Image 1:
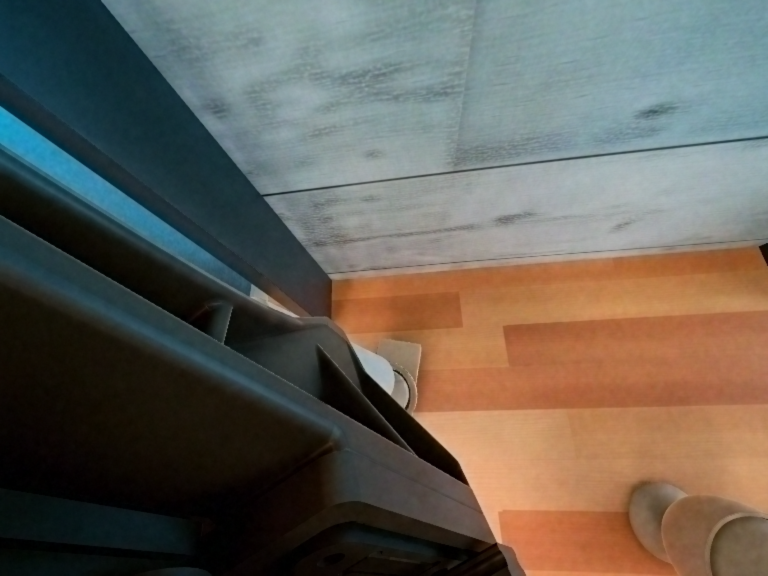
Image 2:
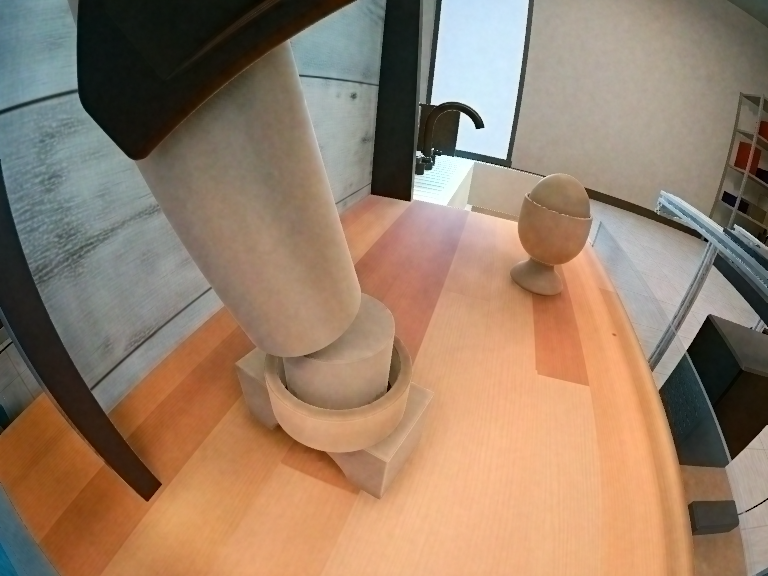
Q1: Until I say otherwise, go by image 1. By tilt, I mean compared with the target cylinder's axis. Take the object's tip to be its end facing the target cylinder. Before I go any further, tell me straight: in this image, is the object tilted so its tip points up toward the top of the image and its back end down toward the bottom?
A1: No

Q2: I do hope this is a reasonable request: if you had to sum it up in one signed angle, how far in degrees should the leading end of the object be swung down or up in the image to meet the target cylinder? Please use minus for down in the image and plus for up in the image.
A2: +7°

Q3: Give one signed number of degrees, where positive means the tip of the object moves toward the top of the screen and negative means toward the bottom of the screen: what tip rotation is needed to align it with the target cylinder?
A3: 7

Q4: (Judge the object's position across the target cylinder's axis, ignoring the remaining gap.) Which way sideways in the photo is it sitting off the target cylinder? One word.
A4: left

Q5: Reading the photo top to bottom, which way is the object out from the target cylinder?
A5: Toward the top

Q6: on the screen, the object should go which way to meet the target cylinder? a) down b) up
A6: a

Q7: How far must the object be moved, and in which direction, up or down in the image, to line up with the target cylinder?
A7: 7 mm down

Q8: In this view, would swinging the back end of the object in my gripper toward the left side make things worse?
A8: Yes

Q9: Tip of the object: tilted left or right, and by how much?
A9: Right by 19°
